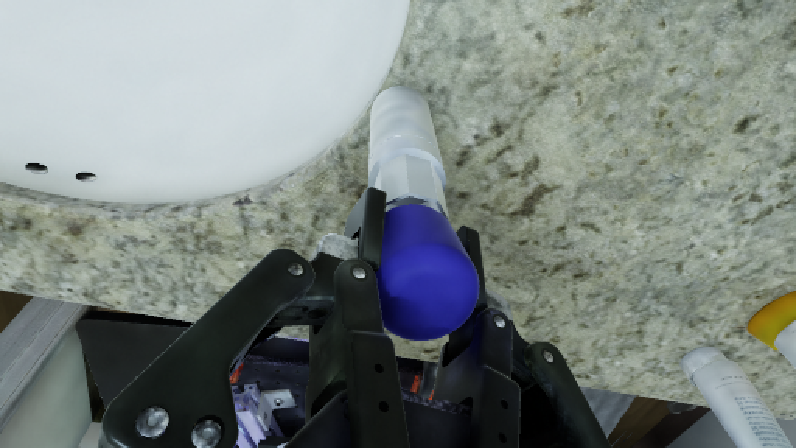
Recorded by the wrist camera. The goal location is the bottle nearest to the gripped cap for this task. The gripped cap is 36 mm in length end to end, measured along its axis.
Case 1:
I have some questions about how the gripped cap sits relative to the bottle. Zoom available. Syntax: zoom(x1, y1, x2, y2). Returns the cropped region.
zoom(280, 150, 530, 400)
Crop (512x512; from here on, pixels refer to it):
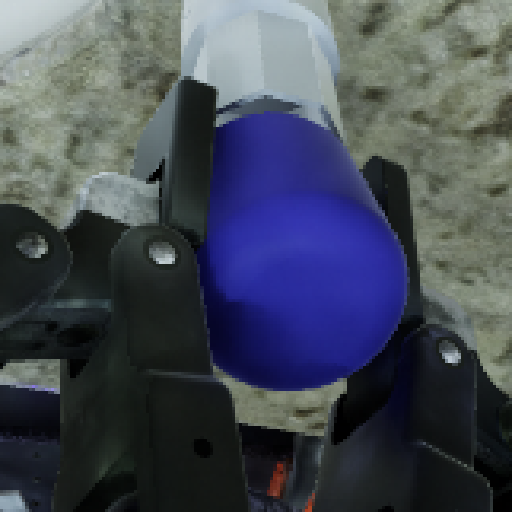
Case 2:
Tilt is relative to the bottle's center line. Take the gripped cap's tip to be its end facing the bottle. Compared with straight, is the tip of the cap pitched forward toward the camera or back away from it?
The tip is pitched back away from the camera.
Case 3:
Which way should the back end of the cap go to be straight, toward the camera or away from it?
Away from the camera, by 9.6°.
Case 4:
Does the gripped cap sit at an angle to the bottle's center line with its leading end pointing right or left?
Left
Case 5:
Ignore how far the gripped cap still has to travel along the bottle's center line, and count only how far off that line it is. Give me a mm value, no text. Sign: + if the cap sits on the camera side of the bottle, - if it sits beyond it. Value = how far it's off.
-2
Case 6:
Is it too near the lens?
No
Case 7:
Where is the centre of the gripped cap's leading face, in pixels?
(264, 203)
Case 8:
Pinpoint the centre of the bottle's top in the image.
(269, 155)
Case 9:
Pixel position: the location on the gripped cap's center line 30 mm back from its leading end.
(297, 293)
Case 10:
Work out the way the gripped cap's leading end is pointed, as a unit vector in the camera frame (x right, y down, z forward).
[-0.15, -0.42, 0.89]
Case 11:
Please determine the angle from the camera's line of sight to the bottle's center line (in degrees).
35.7 degrees
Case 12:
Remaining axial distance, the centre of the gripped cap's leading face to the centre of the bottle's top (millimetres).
13 mm
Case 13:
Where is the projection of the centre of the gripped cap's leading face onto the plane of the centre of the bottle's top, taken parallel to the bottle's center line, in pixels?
(261, 162)
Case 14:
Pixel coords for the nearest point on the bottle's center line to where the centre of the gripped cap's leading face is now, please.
(273, 194)
